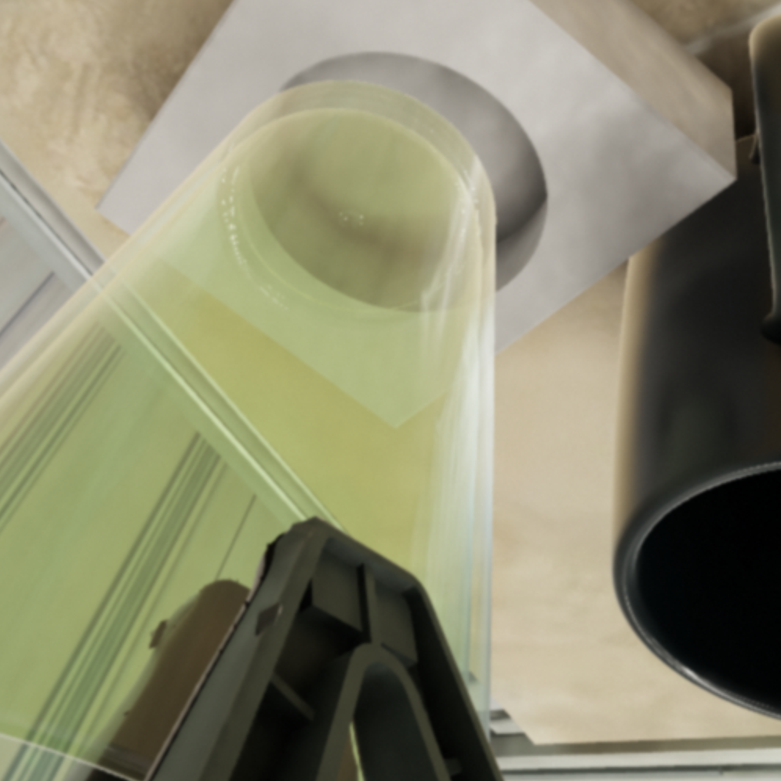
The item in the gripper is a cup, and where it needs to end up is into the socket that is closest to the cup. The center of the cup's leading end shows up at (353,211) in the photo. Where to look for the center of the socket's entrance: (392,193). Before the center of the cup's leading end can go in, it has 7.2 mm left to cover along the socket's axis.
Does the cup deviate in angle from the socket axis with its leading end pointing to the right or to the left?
Left
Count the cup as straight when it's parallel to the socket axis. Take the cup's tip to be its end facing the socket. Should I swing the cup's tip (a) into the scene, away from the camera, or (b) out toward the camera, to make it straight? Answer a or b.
b
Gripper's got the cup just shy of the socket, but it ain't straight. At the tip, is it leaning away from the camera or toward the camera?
Away
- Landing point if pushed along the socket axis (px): (362,193)
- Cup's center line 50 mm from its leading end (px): (294,354)
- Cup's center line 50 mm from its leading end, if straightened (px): (275,369)
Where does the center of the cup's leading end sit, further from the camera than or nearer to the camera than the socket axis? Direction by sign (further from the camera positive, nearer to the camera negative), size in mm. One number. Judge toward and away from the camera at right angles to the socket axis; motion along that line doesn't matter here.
3
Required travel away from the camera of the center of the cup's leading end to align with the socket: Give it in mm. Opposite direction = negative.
-3
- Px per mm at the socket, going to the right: 4.6
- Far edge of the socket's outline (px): (343,294)
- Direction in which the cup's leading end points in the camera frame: [0.21, -0.54, 0.82]
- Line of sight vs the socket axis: 36 deg
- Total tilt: 6 deg
